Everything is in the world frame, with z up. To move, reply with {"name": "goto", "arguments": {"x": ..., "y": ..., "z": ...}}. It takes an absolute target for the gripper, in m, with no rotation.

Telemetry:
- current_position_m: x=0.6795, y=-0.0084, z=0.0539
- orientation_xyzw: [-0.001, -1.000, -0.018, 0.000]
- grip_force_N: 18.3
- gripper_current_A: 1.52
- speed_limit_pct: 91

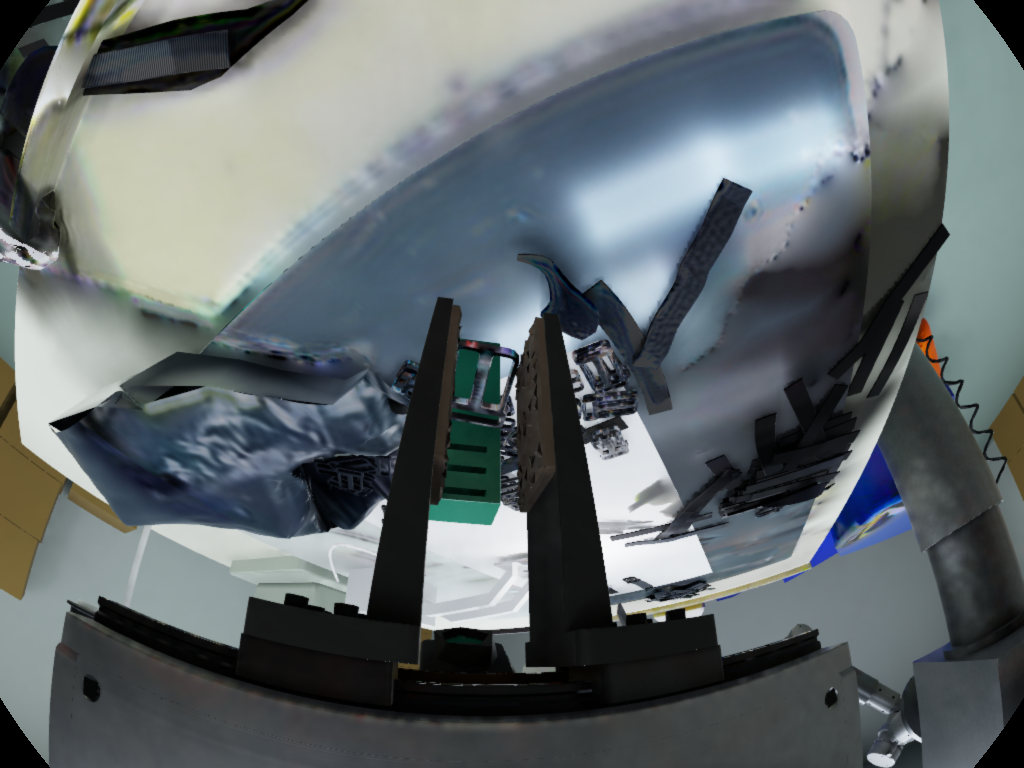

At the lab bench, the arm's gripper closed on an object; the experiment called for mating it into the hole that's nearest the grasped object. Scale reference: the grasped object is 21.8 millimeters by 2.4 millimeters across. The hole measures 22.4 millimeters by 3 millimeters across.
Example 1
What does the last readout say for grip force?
18.3 N
